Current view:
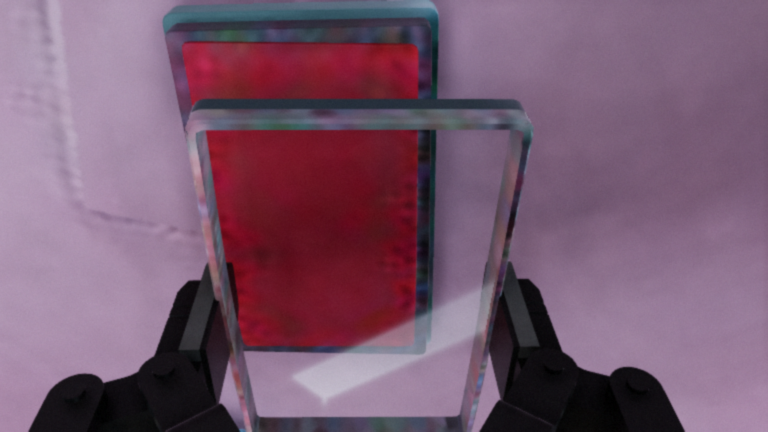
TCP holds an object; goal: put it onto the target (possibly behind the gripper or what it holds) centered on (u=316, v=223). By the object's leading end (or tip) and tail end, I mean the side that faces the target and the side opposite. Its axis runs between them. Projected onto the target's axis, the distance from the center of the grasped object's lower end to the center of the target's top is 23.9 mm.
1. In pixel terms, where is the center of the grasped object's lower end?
[358, 297]

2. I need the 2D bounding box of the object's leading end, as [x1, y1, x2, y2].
[184, 98, 527, 424]

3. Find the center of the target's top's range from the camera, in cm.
19.2 cm

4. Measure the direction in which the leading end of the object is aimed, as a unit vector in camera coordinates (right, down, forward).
[-0.04, -0.62, 0.78]

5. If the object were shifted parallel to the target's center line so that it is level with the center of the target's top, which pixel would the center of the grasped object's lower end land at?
[362, 247]

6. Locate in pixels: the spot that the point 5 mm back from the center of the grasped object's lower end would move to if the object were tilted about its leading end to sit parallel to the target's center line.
[357, 309]

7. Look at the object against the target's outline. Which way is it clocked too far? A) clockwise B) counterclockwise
A

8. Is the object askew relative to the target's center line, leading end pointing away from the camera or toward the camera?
toward

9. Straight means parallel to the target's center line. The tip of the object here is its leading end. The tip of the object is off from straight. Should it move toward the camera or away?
away

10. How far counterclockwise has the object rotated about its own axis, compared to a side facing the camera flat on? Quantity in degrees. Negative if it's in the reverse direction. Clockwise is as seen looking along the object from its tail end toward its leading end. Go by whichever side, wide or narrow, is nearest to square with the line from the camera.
0

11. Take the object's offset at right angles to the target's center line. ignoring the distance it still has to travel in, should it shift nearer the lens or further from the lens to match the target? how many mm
nearer the lens, 7.3 mm

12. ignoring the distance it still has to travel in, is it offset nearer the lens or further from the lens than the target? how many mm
further from the lens, 7.3 mm
